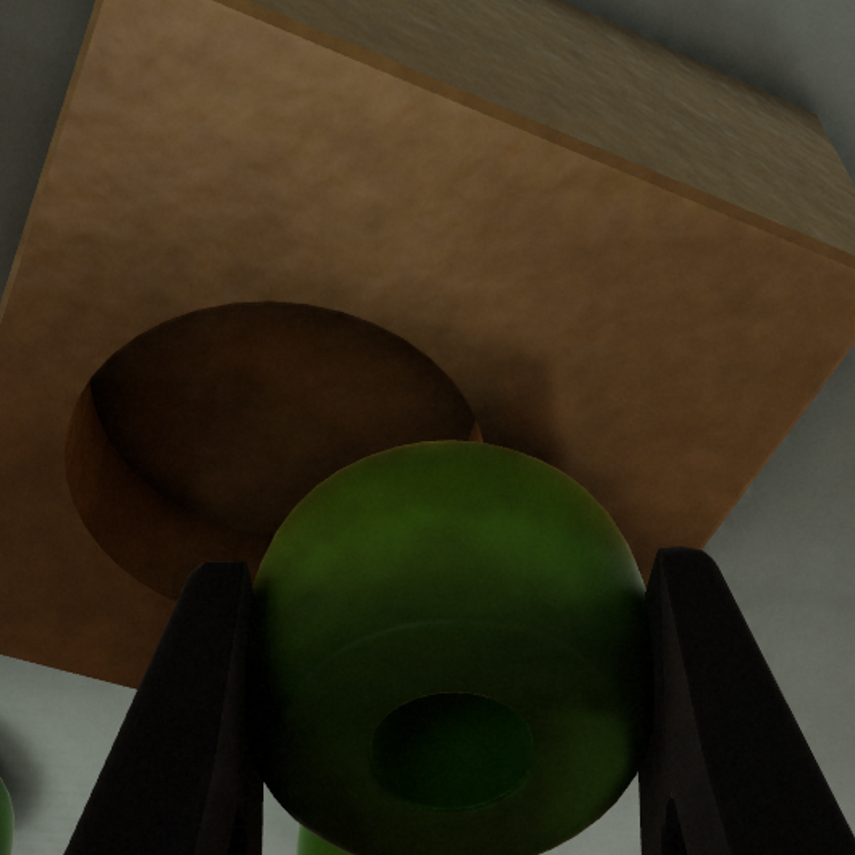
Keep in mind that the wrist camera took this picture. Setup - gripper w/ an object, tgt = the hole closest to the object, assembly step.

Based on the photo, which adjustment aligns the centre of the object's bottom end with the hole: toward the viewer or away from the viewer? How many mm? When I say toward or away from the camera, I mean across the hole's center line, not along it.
Toward, 3.3 mm
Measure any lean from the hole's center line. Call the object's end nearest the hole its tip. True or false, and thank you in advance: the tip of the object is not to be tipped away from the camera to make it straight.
True
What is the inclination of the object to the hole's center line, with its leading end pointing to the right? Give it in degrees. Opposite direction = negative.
+1
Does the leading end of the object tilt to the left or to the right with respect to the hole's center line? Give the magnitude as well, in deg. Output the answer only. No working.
Right, 1°
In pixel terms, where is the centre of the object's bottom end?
(447, 571)
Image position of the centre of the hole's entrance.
(279, 477)
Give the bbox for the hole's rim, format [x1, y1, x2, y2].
[65, 302, 485, 624]
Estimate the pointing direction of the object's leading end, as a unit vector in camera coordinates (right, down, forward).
[-0.05, -0.55, 0.84]
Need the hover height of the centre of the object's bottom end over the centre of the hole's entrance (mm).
6.7 mm
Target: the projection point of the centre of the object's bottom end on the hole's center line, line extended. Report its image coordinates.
(273, 536)
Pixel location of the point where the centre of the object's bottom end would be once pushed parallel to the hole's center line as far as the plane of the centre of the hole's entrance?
(445, 513)
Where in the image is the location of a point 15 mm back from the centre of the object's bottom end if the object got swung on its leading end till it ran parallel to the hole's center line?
(454, 727)
